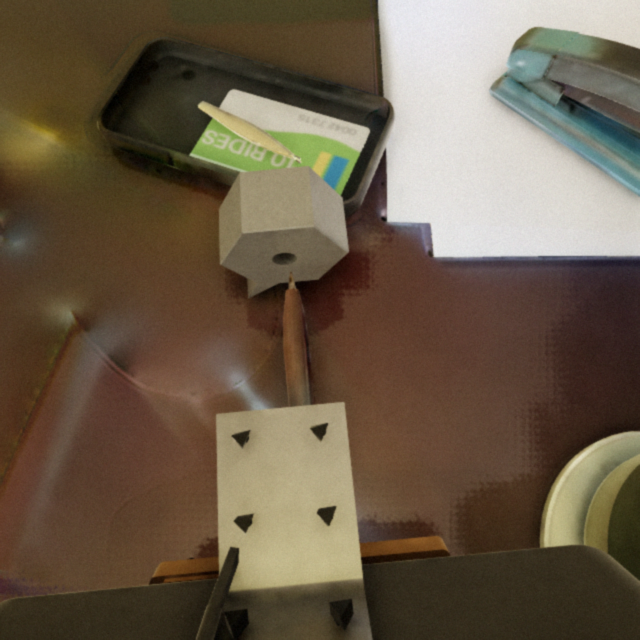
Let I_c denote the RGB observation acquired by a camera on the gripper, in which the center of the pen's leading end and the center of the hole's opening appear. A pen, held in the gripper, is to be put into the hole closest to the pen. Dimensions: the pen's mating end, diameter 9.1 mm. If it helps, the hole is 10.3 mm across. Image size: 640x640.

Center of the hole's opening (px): (284, 258)
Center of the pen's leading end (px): (290, 271)
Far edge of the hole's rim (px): (284, 264)
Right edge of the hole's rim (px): (297, 258)
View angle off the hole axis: 62°
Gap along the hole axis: 2.9 mm
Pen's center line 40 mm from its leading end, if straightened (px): (297, 364)

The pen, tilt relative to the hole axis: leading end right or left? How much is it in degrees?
0°

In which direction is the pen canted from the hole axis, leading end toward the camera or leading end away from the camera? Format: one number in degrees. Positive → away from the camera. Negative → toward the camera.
-4

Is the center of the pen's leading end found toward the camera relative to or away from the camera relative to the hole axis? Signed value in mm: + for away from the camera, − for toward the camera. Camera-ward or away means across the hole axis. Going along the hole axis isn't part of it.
6.3

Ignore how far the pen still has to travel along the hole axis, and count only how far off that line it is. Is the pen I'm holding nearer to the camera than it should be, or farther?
It's farther than it should be.
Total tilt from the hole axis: 4°
